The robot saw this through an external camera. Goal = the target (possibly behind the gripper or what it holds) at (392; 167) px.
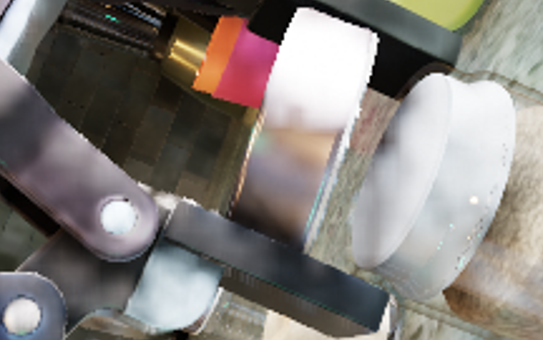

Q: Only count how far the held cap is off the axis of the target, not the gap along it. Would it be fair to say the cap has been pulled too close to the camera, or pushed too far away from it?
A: pushed
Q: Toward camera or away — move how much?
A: 2.7 mm toward the camera.
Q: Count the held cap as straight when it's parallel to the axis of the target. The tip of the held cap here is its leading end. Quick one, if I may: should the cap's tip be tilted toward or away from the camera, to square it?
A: Away
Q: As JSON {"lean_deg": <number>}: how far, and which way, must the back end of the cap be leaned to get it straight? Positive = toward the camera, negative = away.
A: {"lean_deg": 10}
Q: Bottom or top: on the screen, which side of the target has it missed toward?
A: bottom
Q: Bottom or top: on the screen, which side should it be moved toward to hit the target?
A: top
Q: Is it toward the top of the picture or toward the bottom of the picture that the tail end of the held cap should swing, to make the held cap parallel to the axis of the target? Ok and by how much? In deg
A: up, 4°
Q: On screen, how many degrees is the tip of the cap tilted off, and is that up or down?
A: 4°, up
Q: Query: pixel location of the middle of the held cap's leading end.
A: (337,155)
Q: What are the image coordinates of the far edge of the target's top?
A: (364,156)
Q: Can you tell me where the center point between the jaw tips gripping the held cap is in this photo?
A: (413,196)
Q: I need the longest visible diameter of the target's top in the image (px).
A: 230 px
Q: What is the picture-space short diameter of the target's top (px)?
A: 69 px
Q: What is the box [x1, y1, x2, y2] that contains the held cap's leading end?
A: [297, 33, 378, 276]
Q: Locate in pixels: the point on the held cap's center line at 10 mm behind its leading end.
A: (283,137)
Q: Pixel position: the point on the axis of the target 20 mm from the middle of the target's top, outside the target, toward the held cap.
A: (287,125)
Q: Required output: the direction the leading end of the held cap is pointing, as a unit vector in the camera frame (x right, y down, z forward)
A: [0.95, 0.31, -0.08]
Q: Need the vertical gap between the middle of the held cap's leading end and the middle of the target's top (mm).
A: 9.3 mm
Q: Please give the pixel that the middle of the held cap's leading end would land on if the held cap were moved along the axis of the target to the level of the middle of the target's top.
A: (384,174)
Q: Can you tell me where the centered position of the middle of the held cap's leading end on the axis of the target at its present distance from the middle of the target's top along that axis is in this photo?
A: (344,148)
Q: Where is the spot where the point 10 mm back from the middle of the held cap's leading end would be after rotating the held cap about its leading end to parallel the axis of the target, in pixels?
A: (285,134)
